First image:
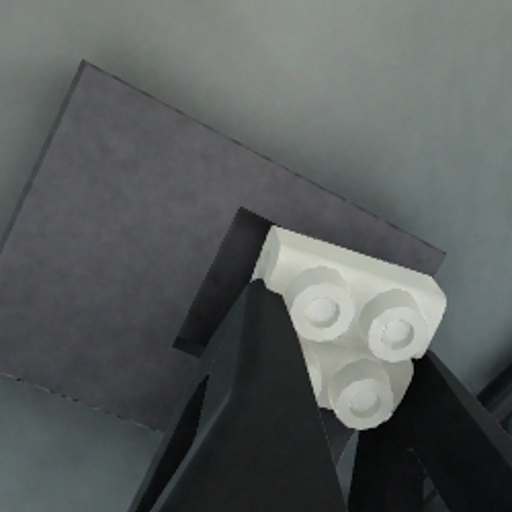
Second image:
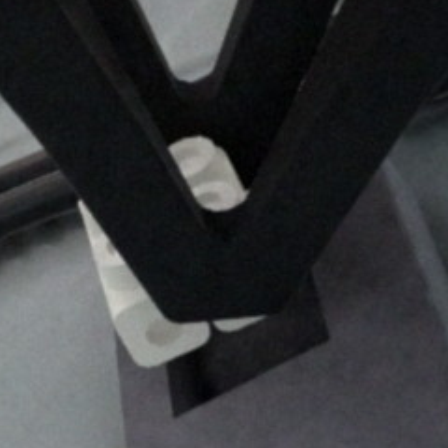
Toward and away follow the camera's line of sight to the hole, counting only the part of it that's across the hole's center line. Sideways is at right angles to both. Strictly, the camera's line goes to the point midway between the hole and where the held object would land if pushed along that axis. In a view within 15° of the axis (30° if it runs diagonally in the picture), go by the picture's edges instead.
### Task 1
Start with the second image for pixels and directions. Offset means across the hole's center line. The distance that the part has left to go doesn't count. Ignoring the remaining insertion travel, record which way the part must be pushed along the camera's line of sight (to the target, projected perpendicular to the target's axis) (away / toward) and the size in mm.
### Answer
Toward, 5.4 mm
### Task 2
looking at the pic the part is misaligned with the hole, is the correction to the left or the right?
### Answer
to the right
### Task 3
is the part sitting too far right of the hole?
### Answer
no
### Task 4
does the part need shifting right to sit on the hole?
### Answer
yes
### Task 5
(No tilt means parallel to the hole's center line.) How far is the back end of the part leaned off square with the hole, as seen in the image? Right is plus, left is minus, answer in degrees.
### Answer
13.2°
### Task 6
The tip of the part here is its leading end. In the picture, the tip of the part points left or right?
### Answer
left
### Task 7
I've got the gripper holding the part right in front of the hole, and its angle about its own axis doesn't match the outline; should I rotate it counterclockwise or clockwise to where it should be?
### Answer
Rotate it 8.3° clockwise.
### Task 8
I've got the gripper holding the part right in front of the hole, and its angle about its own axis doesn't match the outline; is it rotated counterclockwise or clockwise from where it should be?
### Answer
It's rotated 8.3° counterclockwise from where it should be.
